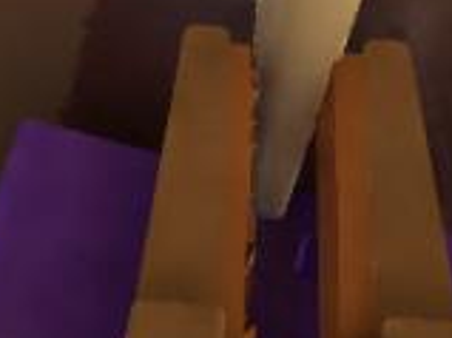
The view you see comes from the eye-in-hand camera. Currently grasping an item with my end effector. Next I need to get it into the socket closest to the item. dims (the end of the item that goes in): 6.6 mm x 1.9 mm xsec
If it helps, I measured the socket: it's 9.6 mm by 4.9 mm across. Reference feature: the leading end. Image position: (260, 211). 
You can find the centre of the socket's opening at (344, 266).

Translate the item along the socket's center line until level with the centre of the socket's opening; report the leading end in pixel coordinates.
(257, 226)
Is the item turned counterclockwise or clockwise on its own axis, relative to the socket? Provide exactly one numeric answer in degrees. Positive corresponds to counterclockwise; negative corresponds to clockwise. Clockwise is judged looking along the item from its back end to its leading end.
9
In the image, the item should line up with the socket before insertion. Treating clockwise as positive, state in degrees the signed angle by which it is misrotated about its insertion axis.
-9°
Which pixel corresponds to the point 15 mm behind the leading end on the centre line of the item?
(285, 99)
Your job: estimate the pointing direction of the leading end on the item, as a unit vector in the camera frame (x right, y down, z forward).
[-0.17, 0.80, 0.58]
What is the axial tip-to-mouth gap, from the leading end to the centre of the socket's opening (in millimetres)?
3.1
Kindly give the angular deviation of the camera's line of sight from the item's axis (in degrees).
47
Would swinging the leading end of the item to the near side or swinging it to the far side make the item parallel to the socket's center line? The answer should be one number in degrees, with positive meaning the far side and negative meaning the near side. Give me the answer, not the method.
18
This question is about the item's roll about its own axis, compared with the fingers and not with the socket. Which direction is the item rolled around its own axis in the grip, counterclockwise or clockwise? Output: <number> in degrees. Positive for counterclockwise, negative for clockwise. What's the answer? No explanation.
-2
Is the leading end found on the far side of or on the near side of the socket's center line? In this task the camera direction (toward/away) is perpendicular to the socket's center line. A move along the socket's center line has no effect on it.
far side
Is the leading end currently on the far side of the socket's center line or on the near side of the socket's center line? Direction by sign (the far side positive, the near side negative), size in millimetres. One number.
1.5
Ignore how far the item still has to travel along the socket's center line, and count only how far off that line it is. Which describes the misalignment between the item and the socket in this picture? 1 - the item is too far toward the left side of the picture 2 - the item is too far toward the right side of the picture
1
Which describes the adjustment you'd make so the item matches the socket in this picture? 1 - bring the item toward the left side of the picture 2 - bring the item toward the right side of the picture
2
